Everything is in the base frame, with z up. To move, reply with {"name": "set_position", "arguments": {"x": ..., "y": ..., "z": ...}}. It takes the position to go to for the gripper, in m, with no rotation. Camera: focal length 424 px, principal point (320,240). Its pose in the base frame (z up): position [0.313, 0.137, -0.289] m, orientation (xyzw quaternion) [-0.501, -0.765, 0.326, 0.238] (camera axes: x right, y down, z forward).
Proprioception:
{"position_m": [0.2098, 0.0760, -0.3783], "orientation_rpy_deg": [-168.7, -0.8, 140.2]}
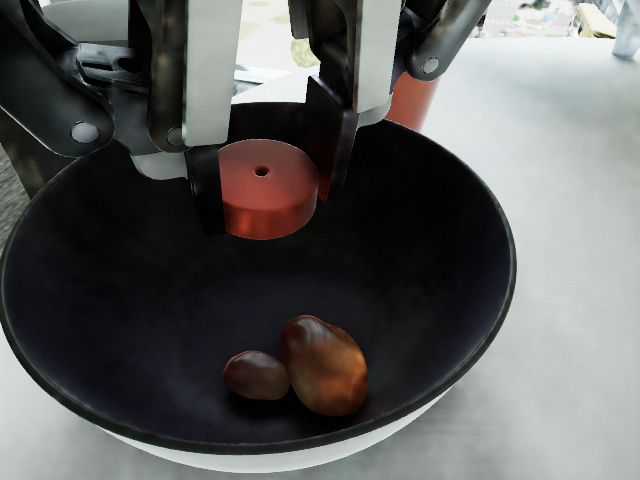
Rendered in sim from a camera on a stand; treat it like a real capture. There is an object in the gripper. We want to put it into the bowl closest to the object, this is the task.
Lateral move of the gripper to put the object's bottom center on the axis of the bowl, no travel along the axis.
{"name": "set_position", "arguments": {"x": 0.2079, "y": 0.0775, "z": -0.3783}}
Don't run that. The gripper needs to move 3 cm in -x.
{"name": "set_position", "arguments": {"x": 0.1798, "y": 0.0760, "z": -0.3783}}
